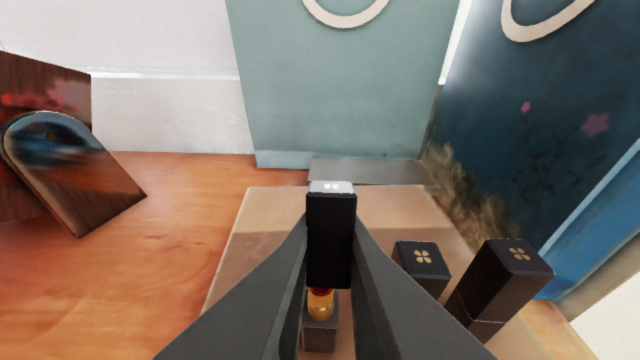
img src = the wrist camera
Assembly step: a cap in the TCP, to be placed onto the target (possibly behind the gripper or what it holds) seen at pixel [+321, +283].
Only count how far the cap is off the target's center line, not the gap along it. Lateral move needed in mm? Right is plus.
-3.2 mm
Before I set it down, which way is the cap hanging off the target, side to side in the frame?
Right
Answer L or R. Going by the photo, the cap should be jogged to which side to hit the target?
L
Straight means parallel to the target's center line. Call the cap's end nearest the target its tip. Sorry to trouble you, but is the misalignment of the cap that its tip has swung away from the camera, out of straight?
No
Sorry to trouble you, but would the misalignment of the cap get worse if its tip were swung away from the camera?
No
